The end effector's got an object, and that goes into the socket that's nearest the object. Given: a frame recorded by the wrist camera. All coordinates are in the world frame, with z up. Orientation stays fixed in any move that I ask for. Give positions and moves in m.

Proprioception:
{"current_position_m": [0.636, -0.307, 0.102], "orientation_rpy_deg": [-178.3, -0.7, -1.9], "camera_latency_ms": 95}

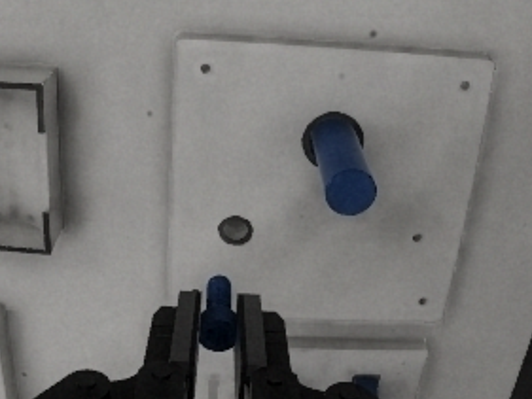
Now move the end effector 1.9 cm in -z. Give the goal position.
[0.636, -0.307, 0.083]
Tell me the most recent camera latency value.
95 ms
